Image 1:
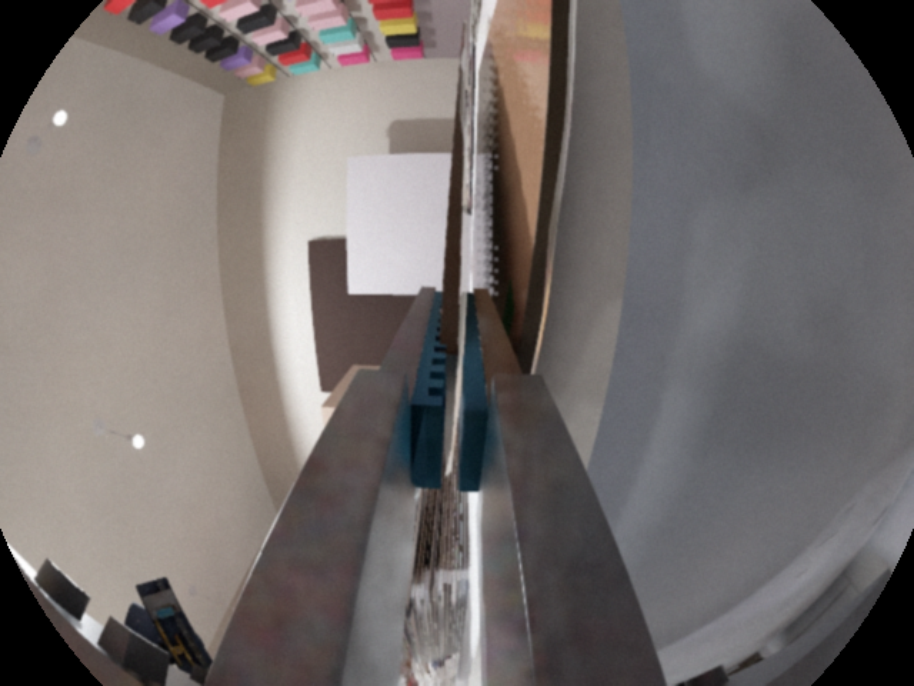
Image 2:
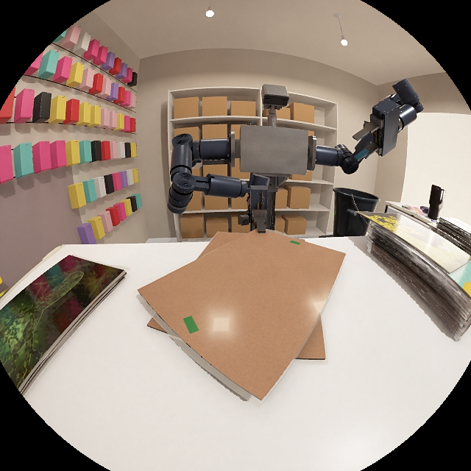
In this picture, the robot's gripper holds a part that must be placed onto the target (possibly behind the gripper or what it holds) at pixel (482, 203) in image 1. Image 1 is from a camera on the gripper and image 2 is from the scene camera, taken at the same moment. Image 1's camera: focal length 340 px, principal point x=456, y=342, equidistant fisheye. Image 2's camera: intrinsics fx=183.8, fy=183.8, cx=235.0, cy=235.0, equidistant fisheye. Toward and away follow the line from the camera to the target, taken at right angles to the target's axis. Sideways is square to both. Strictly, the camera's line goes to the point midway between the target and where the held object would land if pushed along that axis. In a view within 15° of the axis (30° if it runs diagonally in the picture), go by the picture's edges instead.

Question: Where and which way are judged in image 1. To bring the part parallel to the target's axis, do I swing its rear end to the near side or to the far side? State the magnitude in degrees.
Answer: Far side, 1°

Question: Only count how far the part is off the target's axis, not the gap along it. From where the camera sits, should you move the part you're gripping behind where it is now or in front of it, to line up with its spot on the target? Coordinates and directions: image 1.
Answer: In front

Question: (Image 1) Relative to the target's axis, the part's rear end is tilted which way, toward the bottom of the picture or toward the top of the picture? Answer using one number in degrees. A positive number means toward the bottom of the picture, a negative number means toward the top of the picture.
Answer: -1

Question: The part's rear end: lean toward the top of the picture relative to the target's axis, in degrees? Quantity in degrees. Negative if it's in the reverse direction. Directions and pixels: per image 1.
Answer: 1

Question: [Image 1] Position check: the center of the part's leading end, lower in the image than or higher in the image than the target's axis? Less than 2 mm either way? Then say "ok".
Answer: Lower

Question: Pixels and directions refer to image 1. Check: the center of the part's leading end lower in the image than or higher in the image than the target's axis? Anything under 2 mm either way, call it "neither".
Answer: Lower

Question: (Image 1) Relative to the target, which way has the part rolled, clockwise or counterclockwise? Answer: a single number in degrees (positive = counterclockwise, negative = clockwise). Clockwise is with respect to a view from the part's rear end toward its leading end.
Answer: -27

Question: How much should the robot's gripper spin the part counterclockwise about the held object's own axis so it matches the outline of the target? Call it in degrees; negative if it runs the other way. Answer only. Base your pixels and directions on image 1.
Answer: 27

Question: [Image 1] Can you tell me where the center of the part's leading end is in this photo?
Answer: x=461, y=223

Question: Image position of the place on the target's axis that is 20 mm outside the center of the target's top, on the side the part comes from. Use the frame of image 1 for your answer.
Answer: x=447, y=202

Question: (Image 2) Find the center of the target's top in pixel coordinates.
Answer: x=251, y=271

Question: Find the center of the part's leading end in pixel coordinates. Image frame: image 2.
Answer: x=261, y=273

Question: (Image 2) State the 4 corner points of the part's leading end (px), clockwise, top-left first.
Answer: x=135, y=291, x=260, y=227, x=347, y=253, x=259, y=405

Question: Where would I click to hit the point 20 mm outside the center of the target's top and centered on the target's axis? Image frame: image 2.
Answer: x=251, y=260

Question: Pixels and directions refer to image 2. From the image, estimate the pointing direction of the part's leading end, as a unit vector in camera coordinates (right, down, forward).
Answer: [0.02, 0.91, 0.40]

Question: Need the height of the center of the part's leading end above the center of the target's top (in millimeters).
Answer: 11.7 mm

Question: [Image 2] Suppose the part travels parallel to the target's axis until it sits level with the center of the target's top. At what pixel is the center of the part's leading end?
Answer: x=261, y=279

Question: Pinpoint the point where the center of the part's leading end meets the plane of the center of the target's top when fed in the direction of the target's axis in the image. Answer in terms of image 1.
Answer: x=479, y=224

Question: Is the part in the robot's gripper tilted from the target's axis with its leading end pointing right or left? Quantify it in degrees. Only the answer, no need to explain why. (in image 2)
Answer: Right, 1°

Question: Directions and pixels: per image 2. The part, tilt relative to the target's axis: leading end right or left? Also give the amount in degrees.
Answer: Right, 1°

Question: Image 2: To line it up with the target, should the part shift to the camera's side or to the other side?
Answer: the other side

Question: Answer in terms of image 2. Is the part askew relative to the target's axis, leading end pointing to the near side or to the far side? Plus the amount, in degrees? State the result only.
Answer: Near side, 1°
